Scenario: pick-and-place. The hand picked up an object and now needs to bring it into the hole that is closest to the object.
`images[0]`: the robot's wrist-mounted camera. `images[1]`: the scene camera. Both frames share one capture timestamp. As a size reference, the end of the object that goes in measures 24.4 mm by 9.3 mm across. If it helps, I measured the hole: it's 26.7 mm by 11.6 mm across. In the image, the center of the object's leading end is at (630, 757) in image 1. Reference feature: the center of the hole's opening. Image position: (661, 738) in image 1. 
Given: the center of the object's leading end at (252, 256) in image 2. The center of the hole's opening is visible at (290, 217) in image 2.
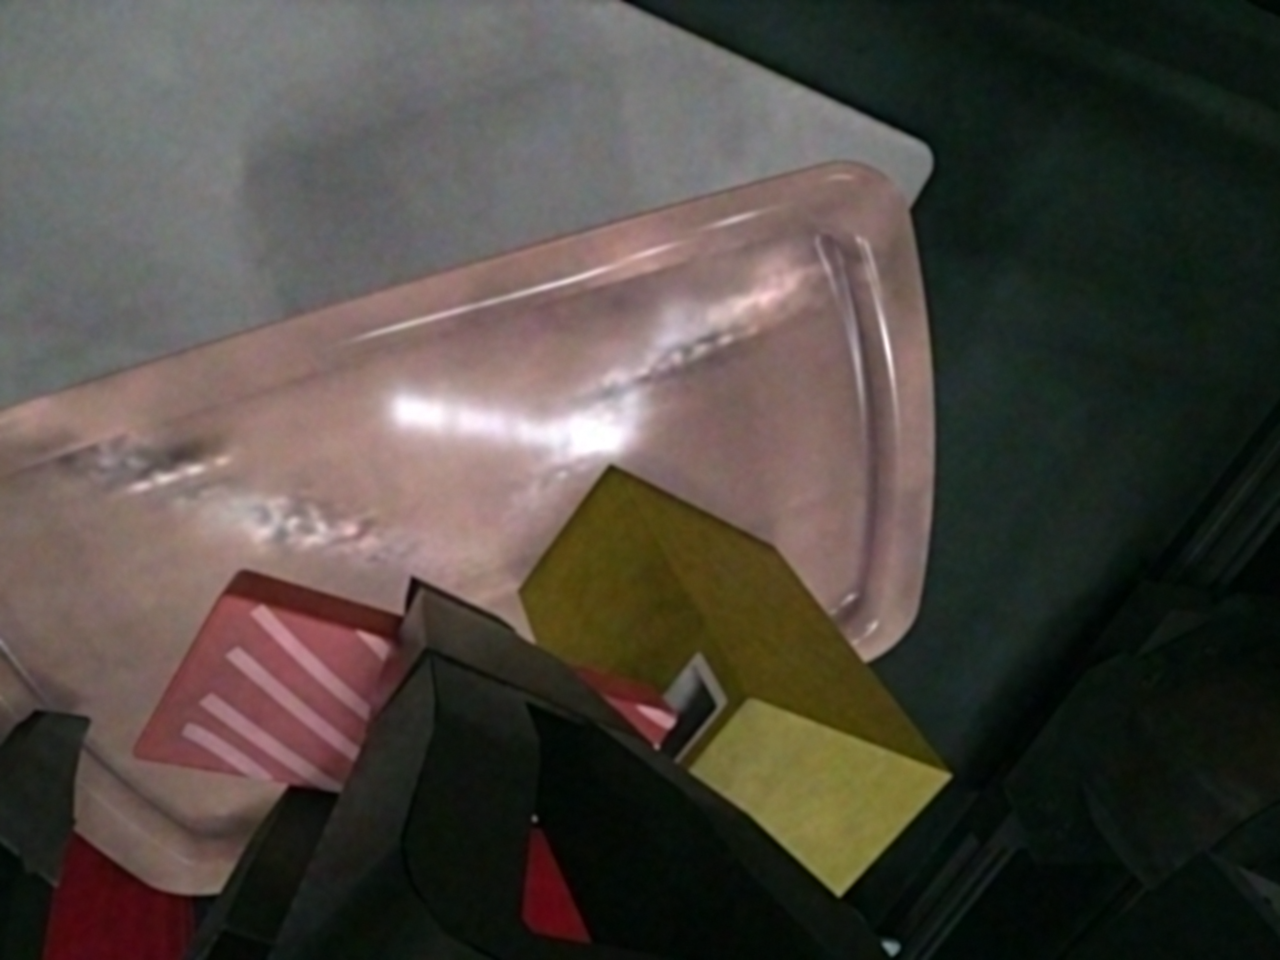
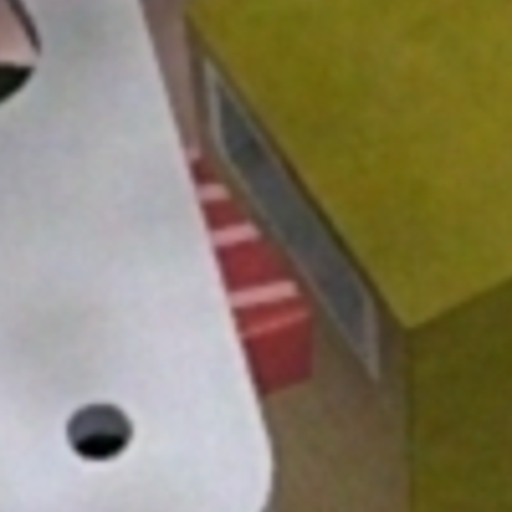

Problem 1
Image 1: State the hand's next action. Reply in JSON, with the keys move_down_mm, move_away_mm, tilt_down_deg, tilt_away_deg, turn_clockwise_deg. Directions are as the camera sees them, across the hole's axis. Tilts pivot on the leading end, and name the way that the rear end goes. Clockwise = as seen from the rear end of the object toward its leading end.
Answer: {"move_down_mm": -4.6, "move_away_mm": 0.4, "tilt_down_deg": -3, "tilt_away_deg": 8, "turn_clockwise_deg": 9}
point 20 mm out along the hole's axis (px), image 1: (571, 709)
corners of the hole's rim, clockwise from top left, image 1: (694, 662), (718, 706), (628, 816), (610, 768)
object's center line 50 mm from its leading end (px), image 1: (381, 703)
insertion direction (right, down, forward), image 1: [0.76, 0.39, 0.52]
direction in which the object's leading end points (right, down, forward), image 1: [0.69, 0.33, 0.64]
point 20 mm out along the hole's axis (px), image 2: (92, 316)
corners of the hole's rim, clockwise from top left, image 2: (215, 75), (363, 291), (366, 361), (223, 150)
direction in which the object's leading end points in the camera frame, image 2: [0.90, -0.35, 0.24]
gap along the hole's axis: 5.6 mm
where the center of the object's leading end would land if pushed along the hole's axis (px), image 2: (308, 228)
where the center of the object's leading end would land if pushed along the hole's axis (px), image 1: (655, 765)
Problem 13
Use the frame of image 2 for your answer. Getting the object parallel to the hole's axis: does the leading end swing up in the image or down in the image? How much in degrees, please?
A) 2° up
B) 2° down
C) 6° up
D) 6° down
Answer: C
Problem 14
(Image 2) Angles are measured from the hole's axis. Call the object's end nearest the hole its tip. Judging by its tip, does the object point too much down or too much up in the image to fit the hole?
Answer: down
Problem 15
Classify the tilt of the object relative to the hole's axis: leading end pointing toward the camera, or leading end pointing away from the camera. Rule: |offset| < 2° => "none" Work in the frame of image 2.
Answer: away
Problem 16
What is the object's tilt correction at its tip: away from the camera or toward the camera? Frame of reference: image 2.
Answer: The tip needs 6° toward the camera.
